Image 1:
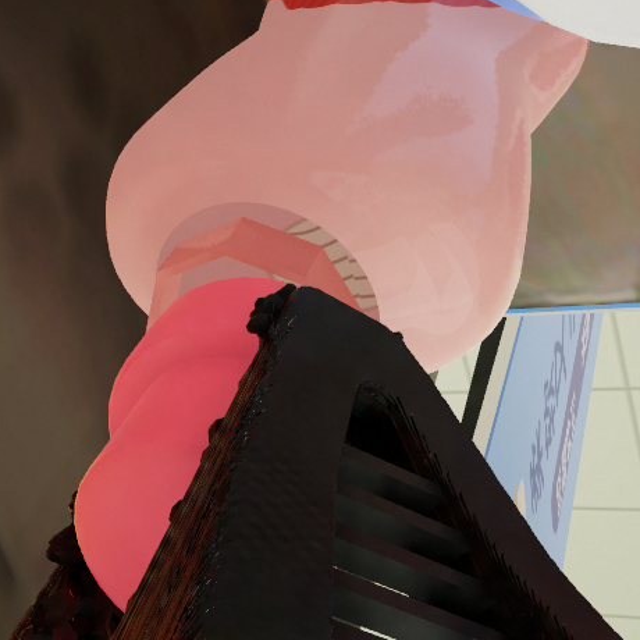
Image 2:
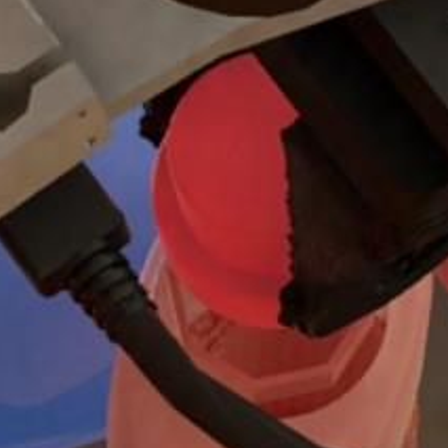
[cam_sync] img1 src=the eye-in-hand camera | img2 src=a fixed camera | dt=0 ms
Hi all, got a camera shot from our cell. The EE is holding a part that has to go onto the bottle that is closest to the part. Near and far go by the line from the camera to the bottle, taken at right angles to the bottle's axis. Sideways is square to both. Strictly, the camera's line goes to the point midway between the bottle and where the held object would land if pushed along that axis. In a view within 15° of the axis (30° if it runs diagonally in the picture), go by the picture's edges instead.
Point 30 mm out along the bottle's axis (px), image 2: (271, 226)
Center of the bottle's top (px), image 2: (270, 289)
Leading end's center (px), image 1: (272, 405)
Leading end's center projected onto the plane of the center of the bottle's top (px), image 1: (301, 346)

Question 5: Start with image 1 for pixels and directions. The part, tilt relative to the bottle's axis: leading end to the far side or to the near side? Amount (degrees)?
Far side, 5.4°

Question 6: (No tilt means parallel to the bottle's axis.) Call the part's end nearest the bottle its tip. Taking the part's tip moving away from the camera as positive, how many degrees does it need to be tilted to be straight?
-5.4°
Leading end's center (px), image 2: (283, 209)
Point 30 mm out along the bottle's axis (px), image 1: (153, 500)

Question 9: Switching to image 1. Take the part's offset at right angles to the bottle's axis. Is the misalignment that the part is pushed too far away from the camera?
No

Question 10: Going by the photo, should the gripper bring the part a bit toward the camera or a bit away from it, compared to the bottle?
A bit away from the camera, 4 mm.
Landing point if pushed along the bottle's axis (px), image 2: (282, 235)
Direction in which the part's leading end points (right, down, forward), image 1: [0.30, -0.33, 0.89]

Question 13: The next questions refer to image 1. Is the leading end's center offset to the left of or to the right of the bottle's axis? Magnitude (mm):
Right, 7 mm

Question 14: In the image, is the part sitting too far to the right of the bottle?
Yes
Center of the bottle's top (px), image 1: (243, 341)
